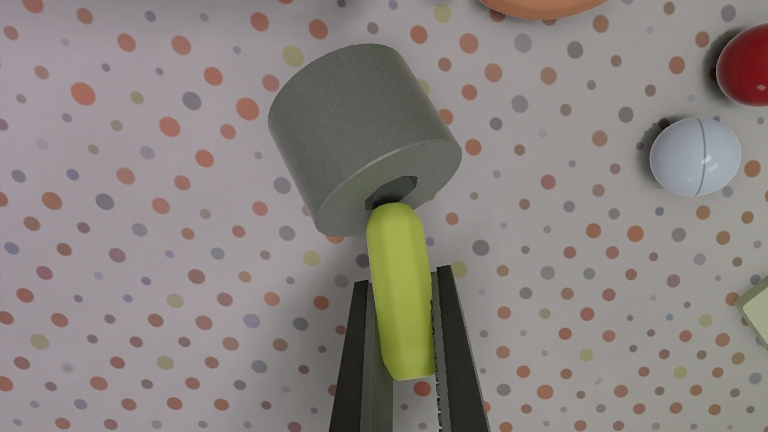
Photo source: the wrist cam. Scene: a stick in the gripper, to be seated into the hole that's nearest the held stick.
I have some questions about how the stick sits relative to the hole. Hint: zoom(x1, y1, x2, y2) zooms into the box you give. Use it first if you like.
zoom(280, 110, 570, 400)
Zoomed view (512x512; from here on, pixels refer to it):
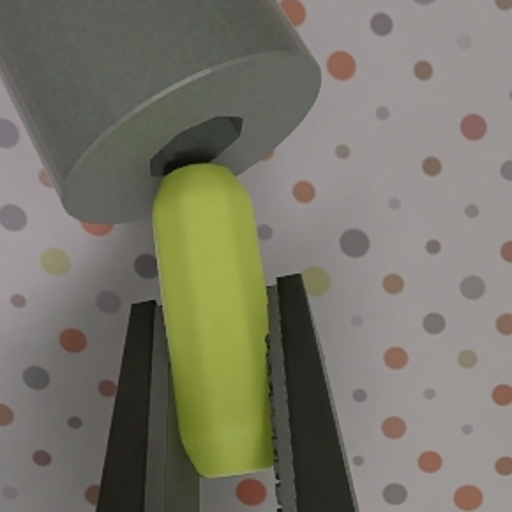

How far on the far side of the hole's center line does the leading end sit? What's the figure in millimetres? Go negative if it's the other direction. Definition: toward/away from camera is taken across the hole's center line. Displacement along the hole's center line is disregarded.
4.2

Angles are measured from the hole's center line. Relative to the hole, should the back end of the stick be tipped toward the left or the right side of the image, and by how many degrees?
Toward the right side, 20 degrees

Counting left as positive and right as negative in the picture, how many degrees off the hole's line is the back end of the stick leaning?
20°

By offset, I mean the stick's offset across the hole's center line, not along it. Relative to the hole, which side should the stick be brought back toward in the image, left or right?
Right

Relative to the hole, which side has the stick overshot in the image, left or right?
Left

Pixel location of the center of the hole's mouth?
(196, 147)

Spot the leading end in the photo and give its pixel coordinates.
(196, 174)

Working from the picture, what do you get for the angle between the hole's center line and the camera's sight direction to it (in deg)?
68°

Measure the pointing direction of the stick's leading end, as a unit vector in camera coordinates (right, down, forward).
[-0.13, -0.93, 0.34]

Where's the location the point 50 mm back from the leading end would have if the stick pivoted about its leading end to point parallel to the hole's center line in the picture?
(332, 419)

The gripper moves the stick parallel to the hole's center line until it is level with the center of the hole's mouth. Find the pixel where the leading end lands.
(188, 161)
